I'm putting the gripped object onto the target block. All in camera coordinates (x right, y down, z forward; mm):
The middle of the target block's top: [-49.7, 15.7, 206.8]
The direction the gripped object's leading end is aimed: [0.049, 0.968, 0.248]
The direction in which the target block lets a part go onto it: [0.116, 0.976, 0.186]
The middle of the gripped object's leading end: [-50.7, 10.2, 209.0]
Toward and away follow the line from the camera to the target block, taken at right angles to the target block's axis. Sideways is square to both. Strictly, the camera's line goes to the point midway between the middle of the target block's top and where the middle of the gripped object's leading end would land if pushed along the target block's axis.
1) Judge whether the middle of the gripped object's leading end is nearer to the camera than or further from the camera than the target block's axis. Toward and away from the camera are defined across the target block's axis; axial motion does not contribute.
Further

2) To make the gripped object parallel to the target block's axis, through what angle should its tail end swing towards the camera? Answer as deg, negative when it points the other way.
-4.5

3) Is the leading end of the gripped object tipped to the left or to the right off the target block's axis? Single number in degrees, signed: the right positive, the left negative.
-2.7

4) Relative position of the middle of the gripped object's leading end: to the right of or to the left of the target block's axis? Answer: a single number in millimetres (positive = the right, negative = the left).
0.5
